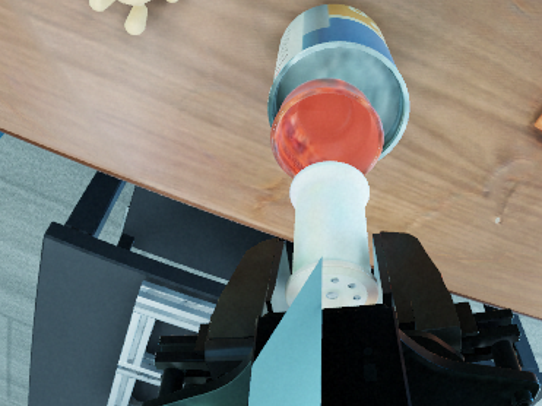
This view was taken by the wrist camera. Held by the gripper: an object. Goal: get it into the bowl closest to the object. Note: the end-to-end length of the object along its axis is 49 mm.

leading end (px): [329, 192]
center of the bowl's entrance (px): [327, 141]
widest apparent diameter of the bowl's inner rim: 103 px
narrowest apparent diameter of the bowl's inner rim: 91 px
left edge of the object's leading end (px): [290, 193]
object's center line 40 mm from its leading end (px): [331, 274]
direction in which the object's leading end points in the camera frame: [-0.02, -0.63, 0.78]
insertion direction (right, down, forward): [-0.04, -0.51, 0.86]
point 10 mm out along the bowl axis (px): [328, 153]
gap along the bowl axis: 29.7 mm
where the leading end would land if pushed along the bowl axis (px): [327, 153]
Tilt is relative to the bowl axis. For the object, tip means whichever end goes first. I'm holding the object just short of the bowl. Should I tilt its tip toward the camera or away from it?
Away from the camera.
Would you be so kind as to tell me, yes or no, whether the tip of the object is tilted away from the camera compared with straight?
No
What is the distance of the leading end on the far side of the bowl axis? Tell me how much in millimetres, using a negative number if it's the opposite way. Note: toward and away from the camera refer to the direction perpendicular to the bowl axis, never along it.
+5.7
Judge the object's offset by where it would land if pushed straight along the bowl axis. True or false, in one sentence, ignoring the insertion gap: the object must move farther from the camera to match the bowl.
False, it must not move farther from the camera.
